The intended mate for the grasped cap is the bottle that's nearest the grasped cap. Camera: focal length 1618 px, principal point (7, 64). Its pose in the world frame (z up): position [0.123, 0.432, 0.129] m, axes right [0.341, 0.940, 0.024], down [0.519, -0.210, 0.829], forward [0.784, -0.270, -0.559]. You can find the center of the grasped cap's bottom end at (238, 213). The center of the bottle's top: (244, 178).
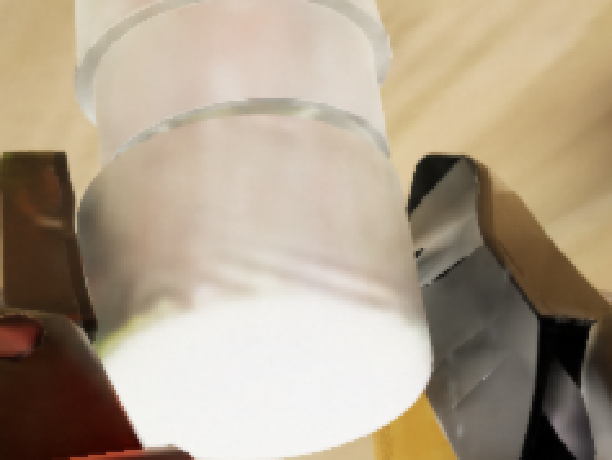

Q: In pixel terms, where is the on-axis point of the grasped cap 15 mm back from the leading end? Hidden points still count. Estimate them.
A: (255, 344)
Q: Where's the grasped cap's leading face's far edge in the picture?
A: (248, 297)
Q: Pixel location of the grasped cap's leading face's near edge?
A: (225, 115)
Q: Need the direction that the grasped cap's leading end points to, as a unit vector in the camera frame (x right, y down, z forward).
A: [-0.02, -0.77, 0.63]
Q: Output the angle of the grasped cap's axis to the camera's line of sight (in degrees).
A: 57°
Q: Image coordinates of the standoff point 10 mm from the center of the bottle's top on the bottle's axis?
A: (255, 265)
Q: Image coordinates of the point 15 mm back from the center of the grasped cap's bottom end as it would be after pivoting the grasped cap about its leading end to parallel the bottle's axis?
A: (254, 350)
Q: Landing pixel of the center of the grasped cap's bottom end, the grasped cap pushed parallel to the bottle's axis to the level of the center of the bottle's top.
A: (234, 181)
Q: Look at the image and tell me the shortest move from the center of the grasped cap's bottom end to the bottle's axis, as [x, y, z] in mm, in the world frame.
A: [-0.2, 1.1, 0.0]
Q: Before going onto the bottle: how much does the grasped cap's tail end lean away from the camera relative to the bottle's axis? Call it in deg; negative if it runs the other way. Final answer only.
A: -5
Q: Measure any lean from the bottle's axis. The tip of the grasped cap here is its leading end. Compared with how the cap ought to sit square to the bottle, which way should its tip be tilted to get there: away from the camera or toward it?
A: Toward it
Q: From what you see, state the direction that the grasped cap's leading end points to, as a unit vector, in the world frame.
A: [0.09, -0.03, -1.00]
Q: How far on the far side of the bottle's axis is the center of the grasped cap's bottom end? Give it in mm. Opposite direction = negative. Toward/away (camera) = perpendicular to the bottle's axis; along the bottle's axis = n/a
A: 0
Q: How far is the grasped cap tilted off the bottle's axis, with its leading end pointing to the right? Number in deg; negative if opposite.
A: -1
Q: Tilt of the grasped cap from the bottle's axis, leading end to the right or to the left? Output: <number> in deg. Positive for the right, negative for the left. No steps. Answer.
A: -1
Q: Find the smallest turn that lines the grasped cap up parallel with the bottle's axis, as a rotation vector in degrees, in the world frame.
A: [2, 5, 0]
